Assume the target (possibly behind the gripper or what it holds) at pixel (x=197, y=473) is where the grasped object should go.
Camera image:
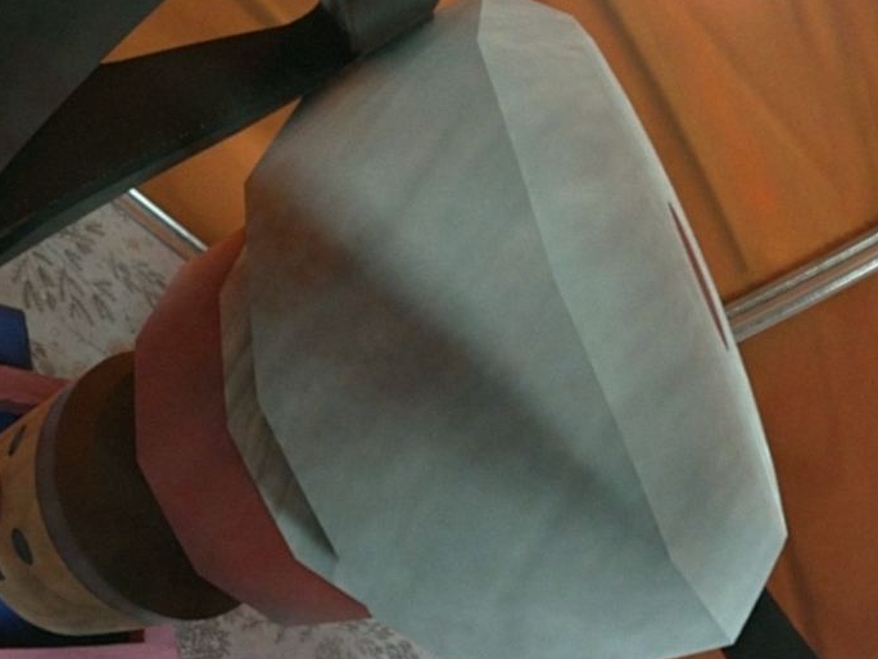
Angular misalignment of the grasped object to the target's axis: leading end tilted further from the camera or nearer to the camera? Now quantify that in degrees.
Further, 1 deg
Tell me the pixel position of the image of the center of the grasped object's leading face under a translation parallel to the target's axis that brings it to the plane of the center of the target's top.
[217, 463]
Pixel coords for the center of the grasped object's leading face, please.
[293, 431]
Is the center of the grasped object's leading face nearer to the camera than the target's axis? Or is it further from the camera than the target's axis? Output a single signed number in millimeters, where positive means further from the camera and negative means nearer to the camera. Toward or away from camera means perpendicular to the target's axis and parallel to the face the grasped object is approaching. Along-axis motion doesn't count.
+4.9
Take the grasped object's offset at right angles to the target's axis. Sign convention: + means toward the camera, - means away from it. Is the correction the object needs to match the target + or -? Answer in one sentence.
The correction is +.
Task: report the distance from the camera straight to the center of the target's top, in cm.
10.7 cm
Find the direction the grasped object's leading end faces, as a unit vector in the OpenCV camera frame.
[-0.82, 0.38, 0.42]
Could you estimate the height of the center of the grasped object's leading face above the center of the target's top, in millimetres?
18.0 mm
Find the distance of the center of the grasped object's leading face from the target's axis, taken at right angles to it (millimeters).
4.9 mm
